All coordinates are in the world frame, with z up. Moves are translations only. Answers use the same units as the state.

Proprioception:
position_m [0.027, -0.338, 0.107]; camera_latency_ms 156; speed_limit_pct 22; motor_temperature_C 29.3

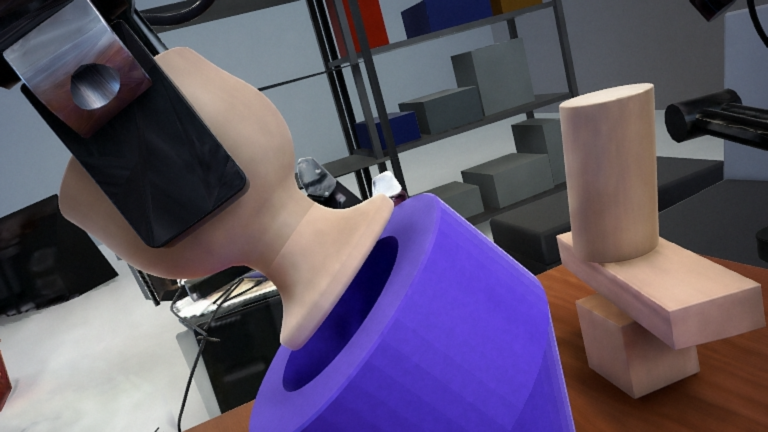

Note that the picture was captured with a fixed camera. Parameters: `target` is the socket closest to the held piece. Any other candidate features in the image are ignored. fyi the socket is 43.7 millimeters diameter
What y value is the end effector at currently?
-0.338 m

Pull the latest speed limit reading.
22%

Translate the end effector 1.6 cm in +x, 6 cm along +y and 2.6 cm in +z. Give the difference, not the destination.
[0.016, 0.060, 0.026]
